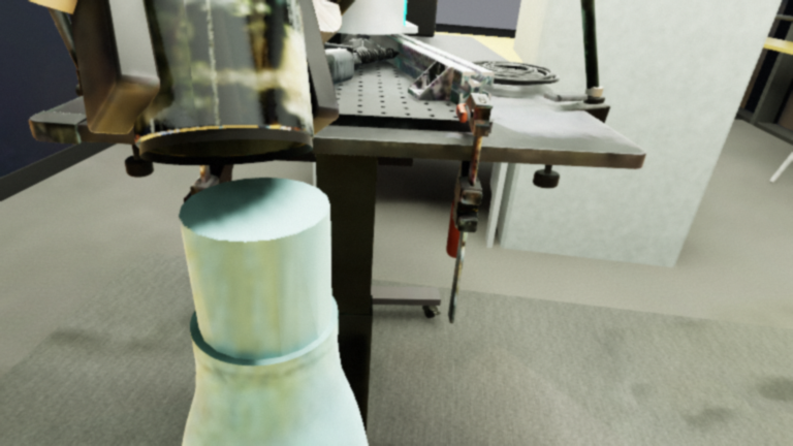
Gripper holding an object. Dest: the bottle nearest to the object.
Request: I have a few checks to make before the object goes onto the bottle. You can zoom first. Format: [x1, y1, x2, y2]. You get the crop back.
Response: [20, 0, 410, 390]
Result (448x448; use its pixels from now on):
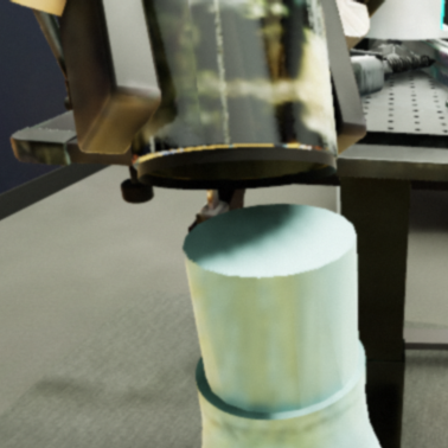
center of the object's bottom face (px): (243,178)
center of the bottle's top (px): (272,234)
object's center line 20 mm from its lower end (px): (231,75)
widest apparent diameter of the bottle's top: 174 px
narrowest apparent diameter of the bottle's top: 73 px
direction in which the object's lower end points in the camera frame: [0.11, 0.99, 0.02]
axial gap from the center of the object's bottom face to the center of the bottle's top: 8.8 mm
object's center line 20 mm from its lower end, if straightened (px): (232,71)
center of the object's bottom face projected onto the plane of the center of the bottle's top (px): (247,219)
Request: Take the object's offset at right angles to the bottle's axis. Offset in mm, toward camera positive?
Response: -7.8 mm
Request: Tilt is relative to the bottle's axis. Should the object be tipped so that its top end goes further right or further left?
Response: right
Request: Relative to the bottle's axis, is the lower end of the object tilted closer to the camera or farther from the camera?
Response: closer
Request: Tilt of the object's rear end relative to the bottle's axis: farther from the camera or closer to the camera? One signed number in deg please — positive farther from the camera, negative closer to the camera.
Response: 28
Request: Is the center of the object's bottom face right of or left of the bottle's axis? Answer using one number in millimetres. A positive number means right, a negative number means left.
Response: -4.5
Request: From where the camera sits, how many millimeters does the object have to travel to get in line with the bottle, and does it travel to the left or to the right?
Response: 4.5 mm, to the right
